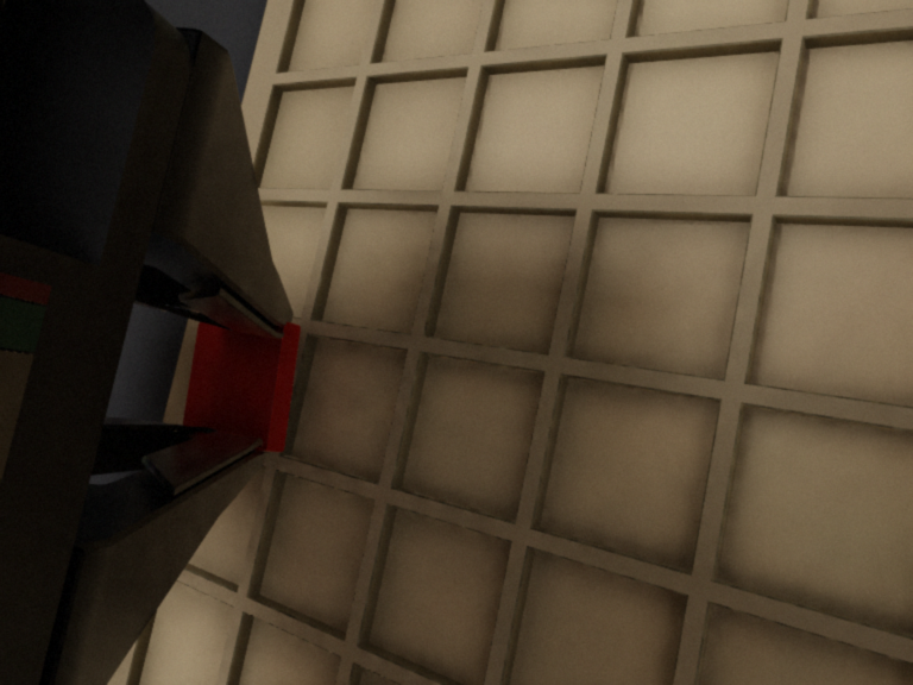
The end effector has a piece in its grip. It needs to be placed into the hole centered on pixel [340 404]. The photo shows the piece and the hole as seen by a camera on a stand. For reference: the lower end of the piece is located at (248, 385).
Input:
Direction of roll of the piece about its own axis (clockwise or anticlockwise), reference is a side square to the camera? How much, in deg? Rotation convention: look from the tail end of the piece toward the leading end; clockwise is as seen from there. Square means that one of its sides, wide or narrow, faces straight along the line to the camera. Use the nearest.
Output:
5° anticlockwise

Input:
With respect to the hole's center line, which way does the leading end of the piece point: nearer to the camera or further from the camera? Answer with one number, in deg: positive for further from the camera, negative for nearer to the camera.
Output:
-1

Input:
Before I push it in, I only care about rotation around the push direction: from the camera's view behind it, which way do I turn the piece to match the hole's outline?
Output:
Clockwise

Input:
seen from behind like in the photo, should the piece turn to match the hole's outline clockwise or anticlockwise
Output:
clockwise

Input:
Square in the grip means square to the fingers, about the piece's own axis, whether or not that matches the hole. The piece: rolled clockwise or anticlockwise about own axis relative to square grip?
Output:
anticlockwise

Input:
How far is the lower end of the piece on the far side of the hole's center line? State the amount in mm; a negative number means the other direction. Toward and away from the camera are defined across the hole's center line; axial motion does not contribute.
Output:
16.7

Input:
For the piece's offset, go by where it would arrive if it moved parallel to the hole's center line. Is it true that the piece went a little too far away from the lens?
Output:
Yes

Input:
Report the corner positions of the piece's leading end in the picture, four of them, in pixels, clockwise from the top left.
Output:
(216, 325), (302, 325), (285, 452), (198, 442)

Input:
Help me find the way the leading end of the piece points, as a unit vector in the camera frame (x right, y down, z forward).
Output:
[0.51, 0.18, 0.84]

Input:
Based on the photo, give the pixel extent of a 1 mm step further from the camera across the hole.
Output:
3.8

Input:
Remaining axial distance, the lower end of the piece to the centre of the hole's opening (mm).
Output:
9.7 mm

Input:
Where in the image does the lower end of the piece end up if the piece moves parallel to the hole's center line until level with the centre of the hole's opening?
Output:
(282, 391)
